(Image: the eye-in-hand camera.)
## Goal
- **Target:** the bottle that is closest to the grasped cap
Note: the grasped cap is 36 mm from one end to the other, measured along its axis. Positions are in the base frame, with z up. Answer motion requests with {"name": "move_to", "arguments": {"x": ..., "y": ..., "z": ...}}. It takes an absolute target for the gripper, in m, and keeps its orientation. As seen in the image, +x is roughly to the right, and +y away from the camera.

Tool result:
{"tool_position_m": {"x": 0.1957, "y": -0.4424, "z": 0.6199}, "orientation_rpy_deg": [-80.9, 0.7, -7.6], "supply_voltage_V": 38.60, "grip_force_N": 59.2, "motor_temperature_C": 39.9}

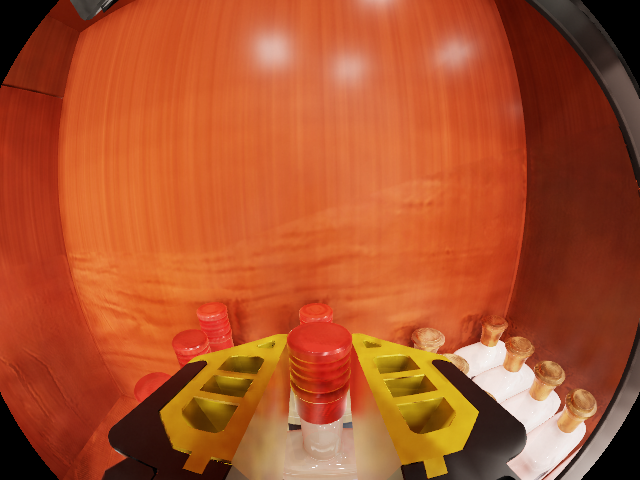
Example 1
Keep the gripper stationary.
{"name": "move_to", "arguments": {"x": 0.1957, "y": -0.4424, "z": 0.6199}}

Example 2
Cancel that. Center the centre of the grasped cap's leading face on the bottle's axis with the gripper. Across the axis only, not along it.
{"name": "move_to", "arguments": {"x": 0.1958, "y": -0.4428, "z": 0.6199}}
